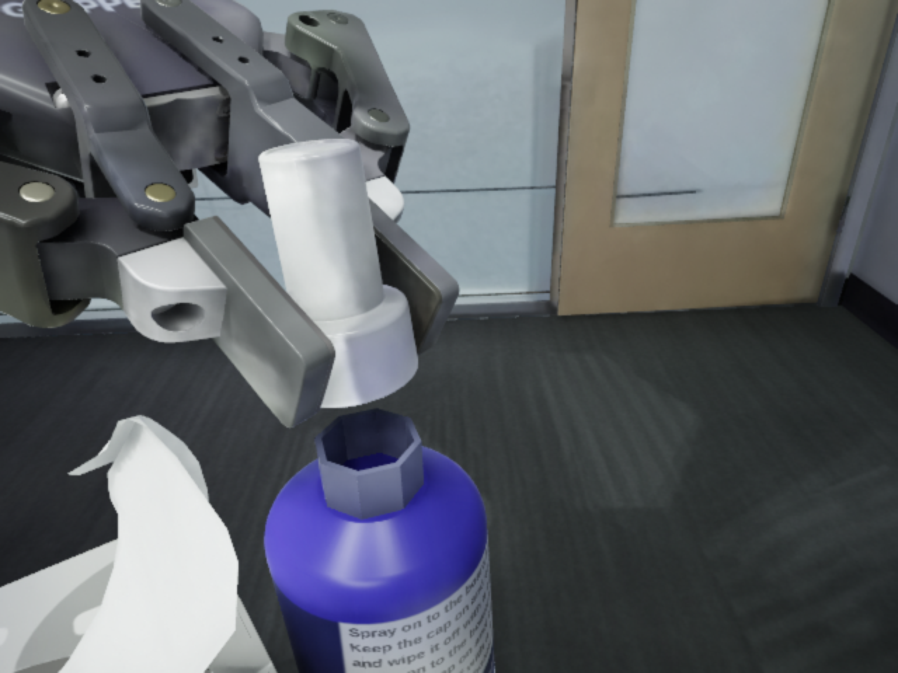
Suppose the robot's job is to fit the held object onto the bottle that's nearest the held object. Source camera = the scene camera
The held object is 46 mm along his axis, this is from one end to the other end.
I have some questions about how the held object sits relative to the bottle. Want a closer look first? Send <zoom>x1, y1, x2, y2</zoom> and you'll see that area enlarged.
<zoom>70, 110, 630, 670</zoom>
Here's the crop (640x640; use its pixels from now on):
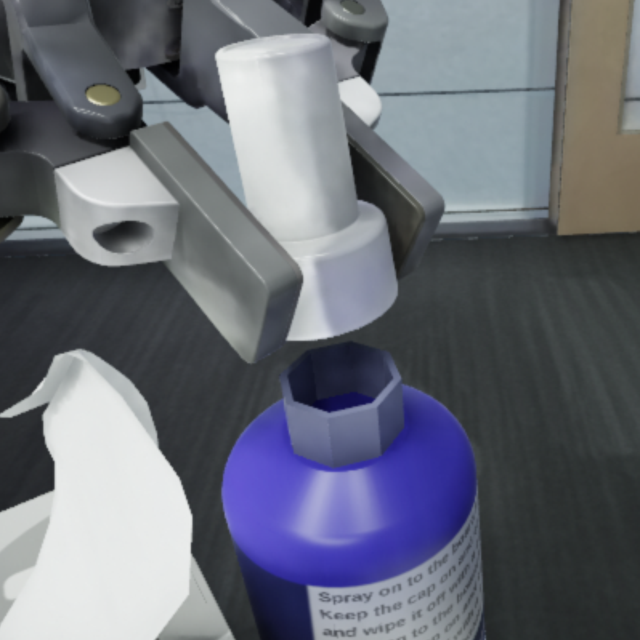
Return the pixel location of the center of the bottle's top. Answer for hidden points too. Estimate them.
(340, 376)
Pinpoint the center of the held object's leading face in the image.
(321, 299)
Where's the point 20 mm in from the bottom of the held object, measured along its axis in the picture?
(302, 199)
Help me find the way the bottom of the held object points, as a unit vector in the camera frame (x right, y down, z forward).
[0.10, 0.90, 0.43]
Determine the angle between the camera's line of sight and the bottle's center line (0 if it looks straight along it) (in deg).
53
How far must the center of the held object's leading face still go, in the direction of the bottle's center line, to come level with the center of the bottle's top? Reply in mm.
14.1 mm
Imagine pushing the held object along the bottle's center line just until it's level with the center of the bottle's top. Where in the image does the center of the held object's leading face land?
(328, 361)
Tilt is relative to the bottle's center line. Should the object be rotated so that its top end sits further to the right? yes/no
yes
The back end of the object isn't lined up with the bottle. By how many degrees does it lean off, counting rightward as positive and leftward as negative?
-3°
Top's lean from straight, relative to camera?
4° away from the camera.
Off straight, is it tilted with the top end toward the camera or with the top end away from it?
Top away
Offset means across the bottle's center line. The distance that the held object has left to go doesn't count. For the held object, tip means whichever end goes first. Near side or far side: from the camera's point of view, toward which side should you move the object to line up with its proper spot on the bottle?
Near side
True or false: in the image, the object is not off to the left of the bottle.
False
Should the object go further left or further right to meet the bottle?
right
